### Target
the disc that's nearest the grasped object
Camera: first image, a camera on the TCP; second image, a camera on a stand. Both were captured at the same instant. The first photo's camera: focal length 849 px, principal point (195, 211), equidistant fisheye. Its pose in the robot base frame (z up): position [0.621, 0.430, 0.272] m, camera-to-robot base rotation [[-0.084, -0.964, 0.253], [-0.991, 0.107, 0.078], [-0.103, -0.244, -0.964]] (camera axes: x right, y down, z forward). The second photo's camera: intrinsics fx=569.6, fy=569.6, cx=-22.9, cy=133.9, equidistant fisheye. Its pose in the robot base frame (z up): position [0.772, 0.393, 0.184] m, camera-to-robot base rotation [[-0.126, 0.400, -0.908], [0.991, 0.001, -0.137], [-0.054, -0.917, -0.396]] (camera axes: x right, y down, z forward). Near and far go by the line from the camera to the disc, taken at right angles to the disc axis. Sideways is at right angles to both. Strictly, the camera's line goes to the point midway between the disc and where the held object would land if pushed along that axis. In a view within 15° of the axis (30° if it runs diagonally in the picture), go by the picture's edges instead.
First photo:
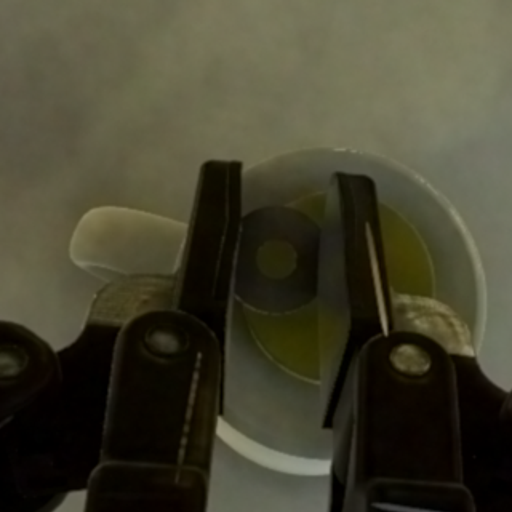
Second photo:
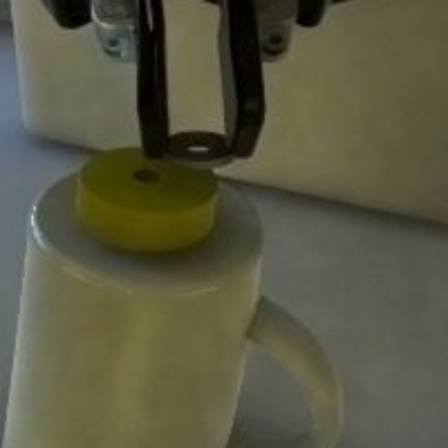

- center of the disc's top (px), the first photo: (338, 284)
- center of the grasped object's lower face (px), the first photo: (275, 260)
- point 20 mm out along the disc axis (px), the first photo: (346, 265)
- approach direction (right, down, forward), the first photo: [0.10, 0.24, 0.96]
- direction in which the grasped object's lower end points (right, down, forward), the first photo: [0.02, 0.21, 0.98]
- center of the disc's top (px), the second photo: (148, 175)
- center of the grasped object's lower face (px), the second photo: (198, 152)
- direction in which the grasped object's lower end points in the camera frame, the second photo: [0.12, 0.93, 0.35]
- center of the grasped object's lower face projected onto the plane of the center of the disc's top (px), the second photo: (194, 183)
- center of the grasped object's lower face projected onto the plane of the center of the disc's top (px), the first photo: (276, 269)
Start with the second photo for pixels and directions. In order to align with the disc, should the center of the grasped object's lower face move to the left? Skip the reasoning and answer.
yes
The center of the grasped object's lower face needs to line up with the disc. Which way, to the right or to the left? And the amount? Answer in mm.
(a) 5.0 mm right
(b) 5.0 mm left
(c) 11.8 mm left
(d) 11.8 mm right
c
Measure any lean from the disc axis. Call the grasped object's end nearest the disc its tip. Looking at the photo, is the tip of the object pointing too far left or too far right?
It's pointing too far right.
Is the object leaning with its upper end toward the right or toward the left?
Its upper end is leaning toward the left.
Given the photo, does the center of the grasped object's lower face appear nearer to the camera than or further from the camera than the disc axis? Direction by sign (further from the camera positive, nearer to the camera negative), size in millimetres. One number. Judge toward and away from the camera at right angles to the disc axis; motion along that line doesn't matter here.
-1.5
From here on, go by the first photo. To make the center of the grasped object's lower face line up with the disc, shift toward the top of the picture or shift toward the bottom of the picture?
down
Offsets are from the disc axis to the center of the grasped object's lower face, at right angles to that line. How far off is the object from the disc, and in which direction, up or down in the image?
3.2 mm up
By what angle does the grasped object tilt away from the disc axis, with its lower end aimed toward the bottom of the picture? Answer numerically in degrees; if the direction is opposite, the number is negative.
-2
